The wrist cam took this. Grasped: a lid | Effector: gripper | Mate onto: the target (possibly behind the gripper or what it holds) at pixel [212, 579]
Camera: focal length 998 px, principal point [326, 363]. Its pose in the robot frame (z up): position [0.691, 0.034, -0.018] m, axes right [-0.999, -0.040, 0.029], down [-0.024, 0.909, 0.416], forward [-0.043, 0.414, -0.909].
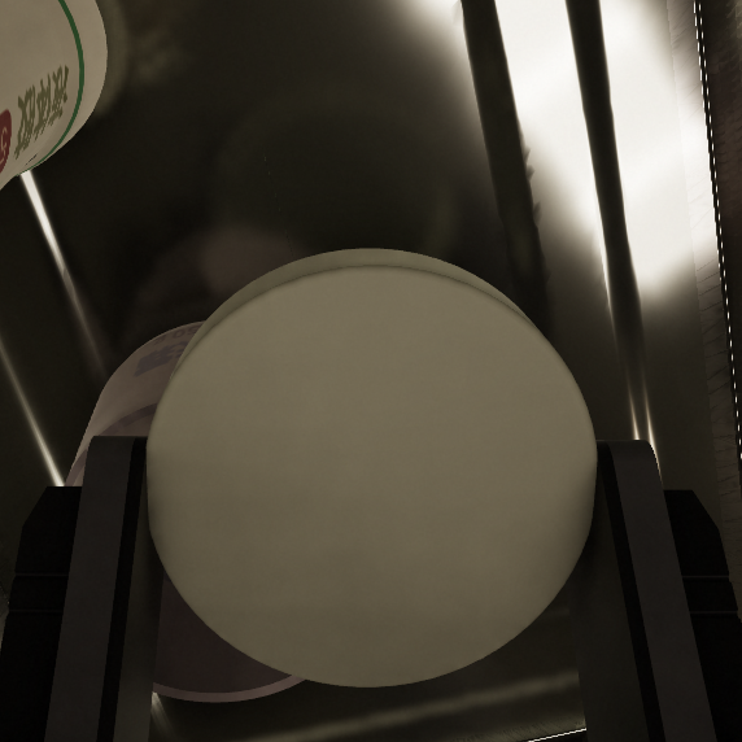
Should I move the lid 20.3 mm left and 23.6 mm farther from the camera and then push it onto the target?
Not yet. Swing the lid's rear end 8° farther from the camera, pivoting on its leading end. Then make that move, and push it straight on.
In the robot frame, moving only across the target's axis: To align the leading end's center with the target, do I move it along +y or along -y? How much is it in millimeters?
23.8 mm +y
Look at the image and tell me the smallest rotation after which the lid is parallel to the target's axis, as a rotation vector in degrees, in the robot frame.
[-8, -1, 0]
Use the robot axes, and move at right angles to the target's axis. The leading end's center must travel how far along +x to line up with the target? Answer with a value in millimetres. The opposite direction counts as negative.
20.0
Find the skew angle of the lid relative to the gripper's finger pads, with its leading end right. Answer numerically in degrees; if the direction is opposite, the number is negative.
0
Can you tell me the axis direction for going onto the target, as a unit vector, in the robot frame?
[0.00, 0.00, -1.00]
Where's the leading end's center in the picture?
[366, 454]
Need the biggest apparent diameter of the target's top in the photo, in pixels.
323
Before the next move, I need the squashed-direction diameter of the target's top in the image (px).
263
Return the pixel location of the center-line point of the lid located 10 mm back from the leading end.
[370, 486]
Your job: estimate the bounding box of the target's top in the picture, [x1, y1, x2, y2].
[50, 438, 372, 702]
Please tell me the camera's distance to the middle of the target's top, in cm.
14.5 cm
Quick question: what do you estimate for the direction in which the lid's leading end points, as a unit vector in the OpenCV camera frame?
[-0.01, -0.28, 0.96]
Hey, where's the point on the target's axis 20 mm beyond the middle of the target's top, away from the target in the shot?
[200, 678]
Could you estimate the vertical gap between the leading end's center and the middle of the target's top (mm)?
5.8
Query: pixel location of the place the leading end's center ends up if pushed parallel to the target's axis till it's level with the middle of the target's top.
[363, 432]
